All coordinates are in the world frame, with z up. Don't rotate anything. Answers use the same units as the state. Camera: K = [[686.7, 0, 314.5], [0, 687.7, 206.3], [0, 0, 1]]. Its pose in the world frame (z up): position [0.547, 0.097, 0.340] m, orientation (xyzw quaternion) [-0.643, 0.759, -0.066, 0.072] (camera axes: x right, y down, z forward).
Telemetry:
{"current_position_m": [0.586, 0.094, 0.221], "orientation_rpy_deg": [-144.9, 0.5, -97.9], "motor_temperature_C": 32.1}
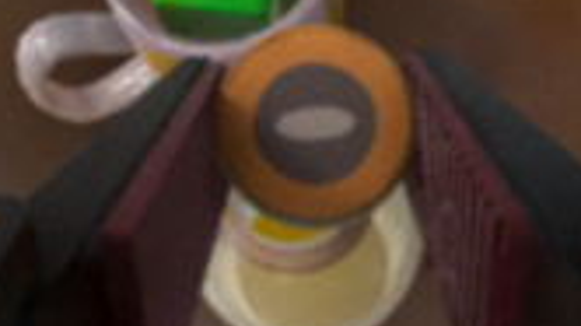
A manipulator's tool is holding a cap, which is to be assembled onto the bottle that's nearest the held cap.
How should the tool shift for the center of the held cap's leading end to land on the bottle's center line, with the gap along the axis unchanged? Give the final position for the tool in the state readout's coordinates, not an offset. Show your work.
Now at [0.586, 0.094, 0.221]
Move by [-0.002, 0.006, 0.000]
x: 0.586 - 0.002 = 0.584
y: 0.094 + 0.006 = 0.100
z: 0.221 + 0.000 = 0.221
Final answer: [0.584, 0.100, 0.221]
